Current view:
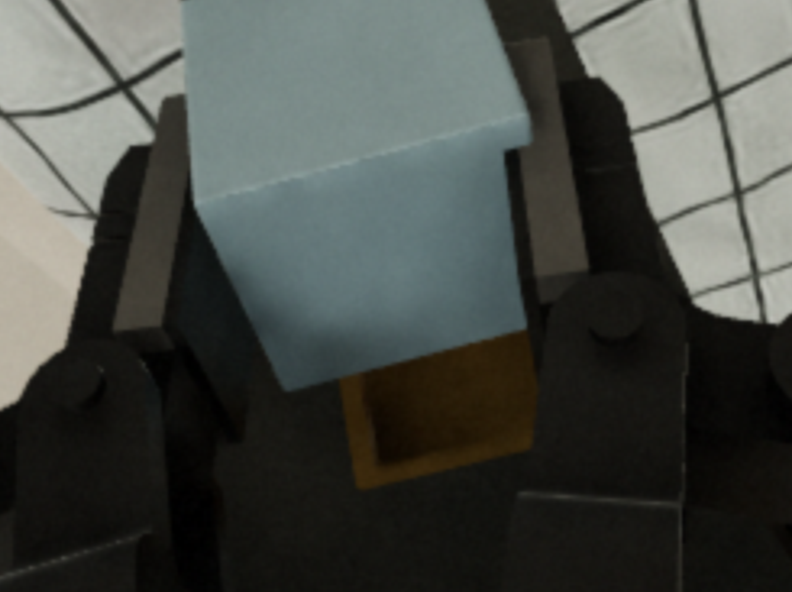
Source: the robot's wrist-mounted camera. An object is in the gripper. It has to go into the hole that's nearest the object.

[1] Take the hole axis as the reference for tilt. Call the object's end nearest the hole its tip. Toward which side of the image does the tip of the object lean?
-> Right
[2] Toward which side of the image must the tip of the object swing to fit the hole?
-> Left
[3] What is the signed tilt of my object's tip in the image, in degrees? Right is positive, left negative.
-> 2°
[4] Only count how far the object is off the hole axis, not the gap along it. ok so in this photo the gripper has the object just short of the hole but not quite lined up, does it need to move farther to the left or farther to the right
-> farther to the right
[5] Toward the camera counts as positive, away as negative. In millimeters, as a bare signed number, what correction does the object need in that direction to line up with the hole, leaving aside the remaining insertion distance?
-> -2.6
